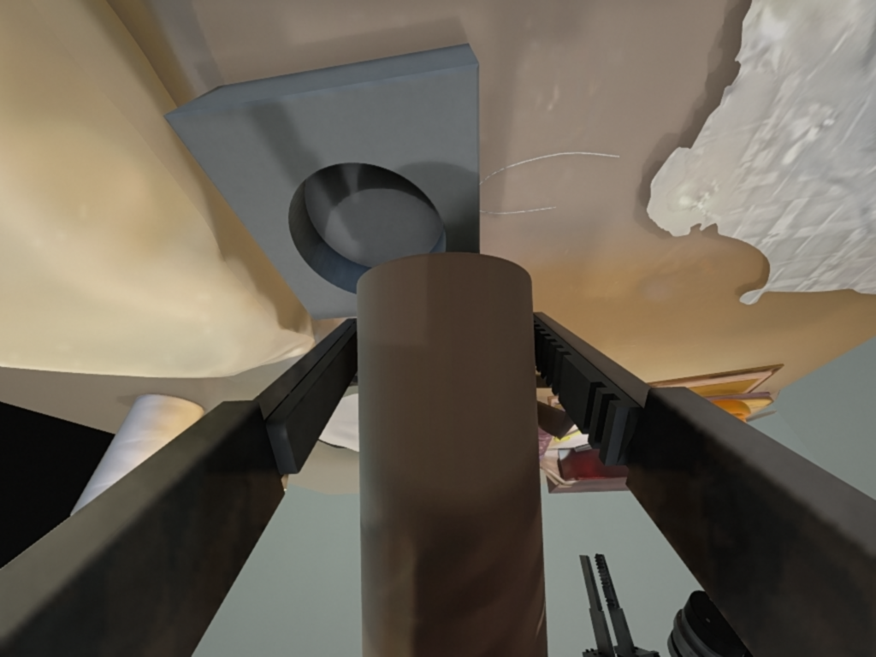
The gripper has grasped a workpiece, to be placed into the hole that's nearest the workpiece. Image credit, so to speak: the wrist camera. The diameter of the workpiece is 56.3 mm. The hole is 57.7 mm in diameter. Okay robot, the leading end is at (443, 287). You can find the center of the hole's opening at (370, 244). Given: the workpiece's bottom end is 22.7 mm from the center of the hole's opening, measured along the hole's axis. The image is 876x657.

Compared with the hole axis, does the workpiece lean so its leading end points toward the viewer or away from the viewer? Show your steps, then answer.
If it were straight, the workpiece would be seen about 44° from end-on
It's seen about 71° from end-on
Its back end leans 71 - 44 = 27° away from the viewer, so its leading end points toward the viewer
So: toward

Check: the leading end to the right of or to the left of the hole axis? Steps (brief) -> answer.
Leading end at (443, 287), hole at (370, 244)
Gap along the axis ≈ 22.7 mm
Pushed straight in, it lands at (442, 246)
Its miss has a component of 71.4 px to the right
Scale that way ≈ 2.62 px/mm
Offset = 71.4 / 2.62 = 27.3 mm
So: right

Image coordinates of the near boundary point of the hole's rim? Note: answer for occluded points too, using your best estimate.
(368, 163)

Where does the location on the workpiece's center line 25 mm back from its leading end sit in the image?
(445, 362)

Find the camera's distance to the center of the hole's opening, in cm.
11.4 cm

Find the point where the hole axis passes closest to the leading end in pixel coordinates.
(361, 285)
